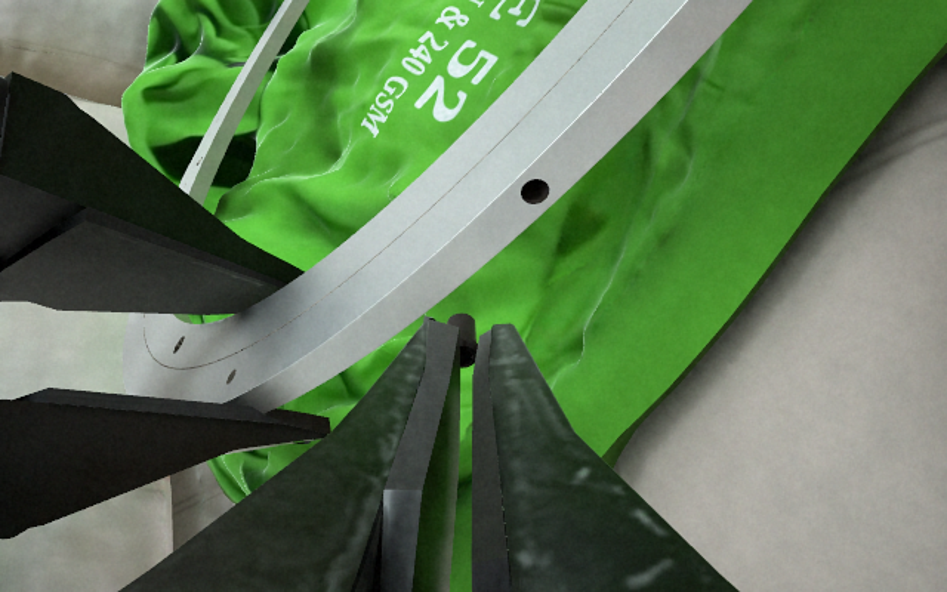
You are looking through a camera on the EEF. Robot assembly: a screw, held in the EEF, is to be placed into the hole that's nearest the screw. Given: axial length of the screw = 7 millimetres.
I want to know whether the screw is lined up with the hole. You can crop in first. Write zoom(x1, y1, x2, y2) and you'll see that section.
zoom(270, 70, 600, 400)
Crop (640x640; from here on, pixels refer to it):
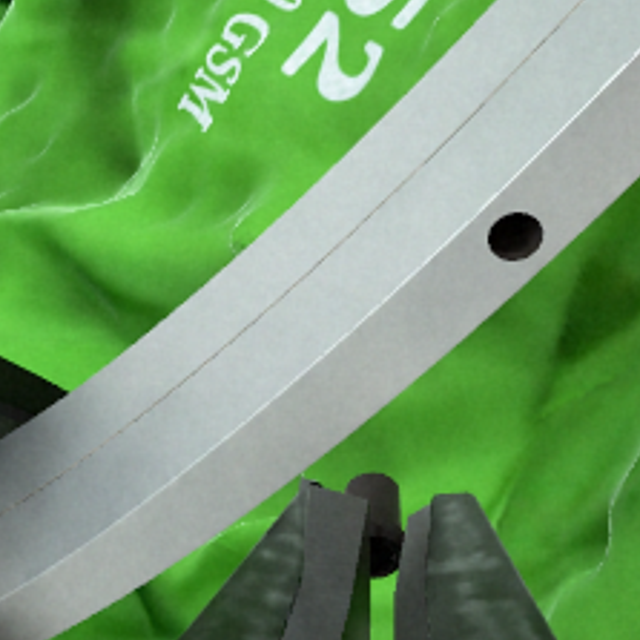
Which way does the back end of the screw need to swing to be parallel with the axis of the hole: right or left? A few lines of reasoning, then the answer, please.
Leading end at (372, 493)
10 mm back along its center line: (374, 587)
If it were straight, that would be at (382, 587)
The difference has a component of 8.0 px left
At about 14.32 px/mm, that's 8.0 / 14.32 = 0.6 mm
Its back end leans asin(0.6 / 10) = 3° that way, so its leading end points right
So: Right
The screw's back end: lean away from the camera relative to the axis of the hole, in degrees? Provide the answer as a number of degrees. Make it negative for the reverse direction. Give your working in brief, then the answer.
Leading end at (372, 493)
10 mm back along its center line: (374, 587)
If it were straight, that would be at (382, 587)
The difference has a component of 1.3 px closer to the camera
At about 10.37 px/mm, that's 1.3 / 10.37 = 0.1 mm
Its back end leans asin(0.1 / 10) = 1° that way, so its leading end points farther from the camera
So: -1
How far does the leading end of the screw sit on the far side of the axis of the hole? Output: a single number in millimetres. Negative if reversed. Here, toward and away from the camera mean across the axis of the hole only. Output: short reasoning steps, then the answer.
Leading end at (372, 493), hole at (515, 237)
Gap along the axis ≈ 16.7 mm
Pushed straight in, it lands at (357, 363)
Its miss has a component of 93.3 px farther from the camera
Scale that way ≈ 10.24 px/mm
Offset = 93.3 / 10.24 = 9.1 mm
So: 9.1
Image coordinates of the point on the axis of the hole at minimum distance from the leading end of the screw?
(550, 360)
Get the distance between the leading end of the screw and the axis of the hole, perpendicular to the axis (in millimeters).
17.1 mm
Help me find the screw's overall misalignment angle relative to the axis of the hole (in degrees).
3 degrees
